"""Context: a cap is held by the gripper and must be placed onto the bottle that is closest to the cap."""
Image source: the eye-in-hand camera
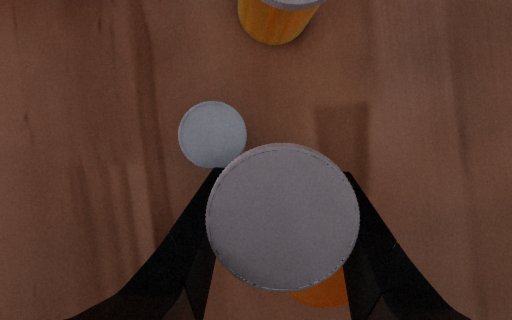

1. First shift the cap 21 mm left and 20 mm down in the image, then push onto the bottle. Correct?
Not yet. That move goes the wrong way. Swing the cap's tail end 6 deg right and 10 deg up in the image, pivoting on its leading end. Shift the cap 21 mm right and 20 mm down in the image. Then push it straight on.
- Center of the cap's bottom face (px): [281, 215]
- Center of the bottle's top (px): [326, 255]
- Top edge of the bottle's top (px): [326, 200]
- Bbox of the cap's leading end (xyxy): [207, 142, 356, 283]
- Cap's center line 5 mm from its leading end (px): [282, 221]
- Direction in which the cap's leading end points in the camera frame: [0.03, -0.19, 0.98]
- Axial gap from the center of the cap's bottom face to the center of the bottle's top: 25 mm
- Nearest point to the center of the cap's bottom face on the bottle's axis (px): [347, 276]
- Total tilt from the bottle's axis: 12 deg
